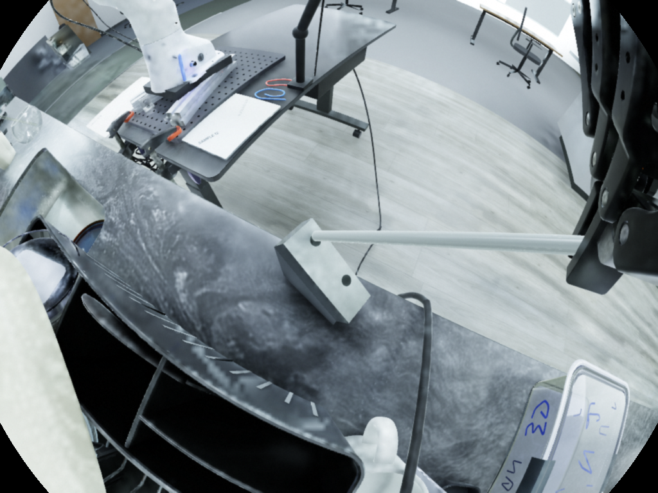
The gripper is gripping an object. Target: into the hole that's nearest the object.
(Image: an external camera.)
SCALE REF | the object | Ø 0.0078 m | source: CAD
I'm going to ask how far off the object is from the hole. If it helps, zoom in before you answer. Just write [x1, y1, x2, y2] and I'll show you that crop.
[260, 180, 360, 280]
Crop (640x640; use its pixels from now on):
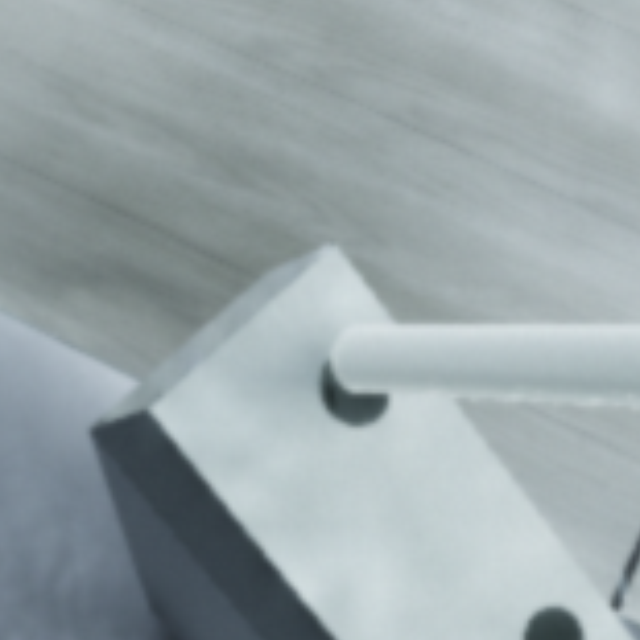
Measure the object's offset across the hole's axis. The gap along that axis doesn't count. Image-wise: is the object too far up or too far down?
Too far up
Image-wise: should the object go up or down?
Down
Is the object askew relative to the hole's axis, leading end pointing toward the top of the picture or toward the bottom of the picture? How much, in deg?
Up, 11°
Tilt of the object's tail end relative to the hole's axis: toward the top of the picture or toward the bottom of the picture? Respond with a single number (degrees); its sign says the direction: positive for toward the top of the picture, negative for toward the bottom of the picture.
-11
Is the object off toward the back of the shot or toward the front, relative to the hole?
Toward the front
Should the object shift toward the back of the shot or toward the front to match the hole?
Toward the back
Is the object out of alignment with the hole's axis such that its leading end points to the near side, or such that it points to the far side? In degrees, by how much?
Near side, 5°
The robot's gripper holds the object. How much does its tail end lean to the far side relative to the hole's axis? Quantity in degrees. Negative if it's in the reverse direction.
5
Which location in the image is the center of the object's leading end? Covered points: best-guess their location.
(358, 359)
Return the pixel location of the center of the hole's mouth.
(355, 387)
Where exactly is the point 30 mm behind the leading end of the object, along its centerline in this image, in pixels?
(537, 363)
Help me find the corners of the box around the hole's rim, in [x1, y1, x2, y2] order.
[319, 347, 390, 427]
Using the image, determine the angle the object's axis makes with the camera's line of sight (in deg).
37°
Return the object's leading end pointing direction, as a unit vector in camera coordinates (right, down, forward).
[-0.64, -0.05, 0.77]
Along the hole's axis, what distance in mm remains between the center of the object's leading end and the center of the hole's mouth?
4.7 mm
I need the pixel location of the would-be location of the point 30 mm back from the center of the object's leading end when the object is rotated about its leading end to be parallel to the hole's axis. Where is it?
(503, 313)
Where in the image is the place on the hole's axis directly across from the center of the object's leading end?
(375, 381)
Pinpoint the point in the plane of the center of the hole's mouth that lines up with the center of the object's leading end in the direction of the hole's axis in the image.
(339, 365)
